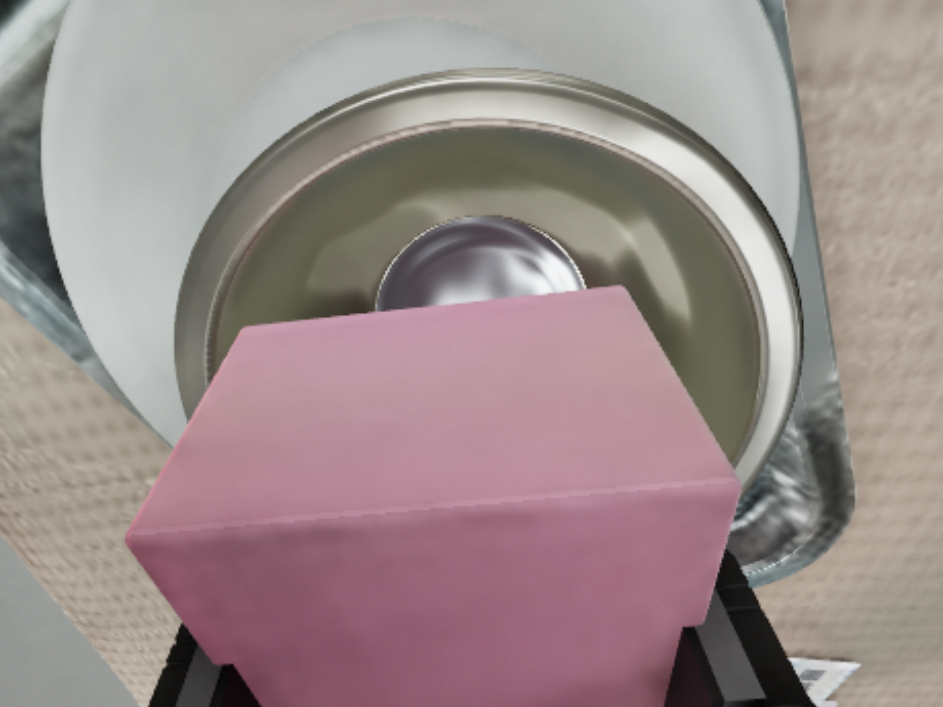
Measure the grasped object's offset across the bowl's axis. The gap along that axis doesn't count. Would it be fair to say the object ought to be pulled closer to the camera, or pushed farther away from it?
pulled
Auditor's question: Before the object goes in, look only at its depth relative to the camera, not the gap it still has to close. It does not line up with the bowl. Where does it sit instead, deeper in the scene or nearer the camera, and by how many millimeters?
Deeper in the scene, 1.1 mm
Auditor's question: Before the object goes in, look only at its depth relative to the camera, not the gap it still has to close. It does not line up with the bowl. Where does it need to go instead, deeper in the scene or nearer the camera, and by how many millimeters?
Nearer the camera, 1.1 mm
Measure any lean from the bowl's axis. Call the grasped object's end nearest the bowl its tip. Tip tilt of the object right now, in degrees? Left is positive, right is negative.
+3°
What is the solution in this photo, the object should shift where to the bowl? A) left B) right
B
